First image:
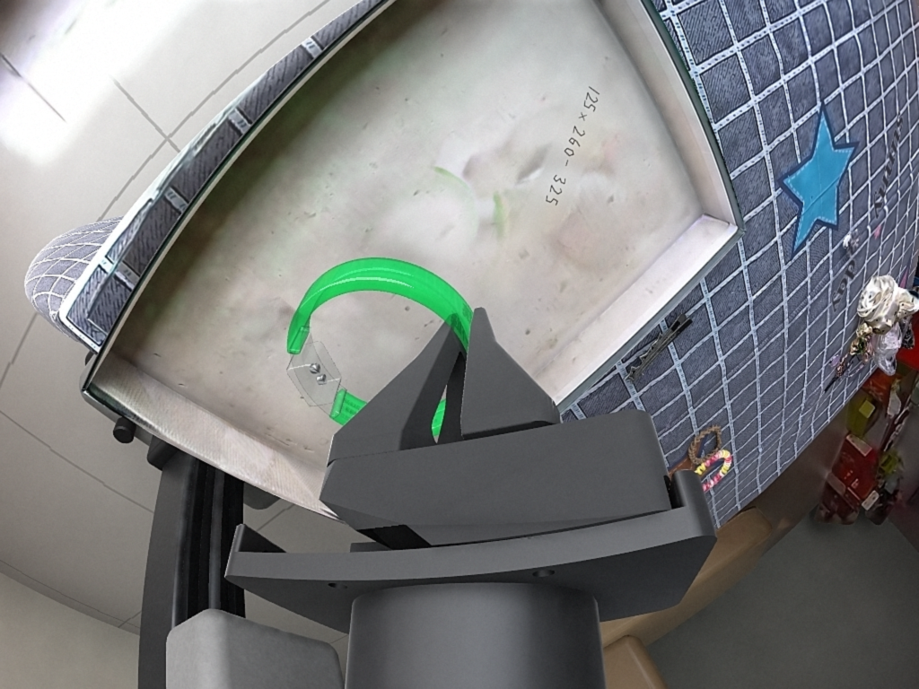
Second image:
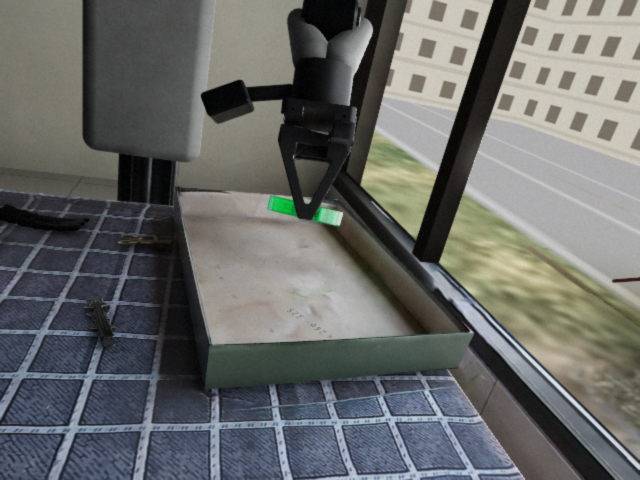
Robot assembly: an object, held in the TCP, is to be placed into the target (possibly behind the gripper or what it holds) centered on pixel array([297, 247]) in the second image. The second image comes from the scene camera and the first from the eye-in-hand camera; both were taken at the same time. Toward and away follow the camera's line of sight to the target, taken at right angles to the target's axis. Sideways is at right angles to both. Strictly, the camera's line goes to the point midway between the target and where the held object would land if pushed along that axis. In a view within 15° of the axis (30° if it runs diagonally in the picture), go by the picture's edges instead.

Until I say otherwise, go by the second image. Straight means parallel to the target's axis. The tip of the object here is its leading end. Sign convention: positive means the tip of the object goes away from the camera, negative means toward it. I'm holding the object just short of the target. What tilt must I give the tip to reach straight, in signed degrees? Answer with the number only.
20

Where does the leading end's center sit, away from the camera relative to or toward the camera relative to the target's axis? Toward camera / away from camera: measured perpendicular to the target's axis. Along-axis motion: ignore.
Away

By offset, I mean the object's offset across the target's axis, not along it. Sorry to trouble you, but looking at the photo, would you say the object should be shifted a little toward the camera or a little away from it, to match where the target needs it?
toward

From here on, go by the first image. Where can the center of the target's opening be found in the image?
[462, 287]

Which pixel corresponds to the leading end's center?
[389, 346]

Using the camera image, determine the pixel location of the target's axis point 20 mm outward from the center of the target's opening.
[478, 309]

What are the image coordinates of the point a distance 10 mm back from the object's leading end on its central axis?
[385, 363]

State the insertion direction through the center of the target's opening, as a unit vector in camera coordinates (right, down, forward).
[-0.31, -0.52, 0.79]

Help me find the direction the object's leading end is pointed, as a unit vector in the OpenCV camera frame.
[0.03, -0.62, 0.78]

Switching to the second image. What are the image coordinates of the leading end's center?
[303, 218]

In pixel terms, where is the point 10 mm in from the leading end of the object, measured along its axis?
[305, 208]

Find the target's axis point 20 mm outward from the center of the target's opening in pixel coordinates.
[301, 229]

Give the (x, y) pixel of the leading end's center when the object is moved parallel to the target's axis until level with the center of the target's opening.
[300, 233]

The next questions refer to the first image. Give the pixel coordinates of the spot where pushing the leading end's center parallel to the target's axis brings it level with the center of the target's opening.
[381, 324]

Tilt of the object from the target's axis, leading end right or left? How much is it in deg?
20 degrees right

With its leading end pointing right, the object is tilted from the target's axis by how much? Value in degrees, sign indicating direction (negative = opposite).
20
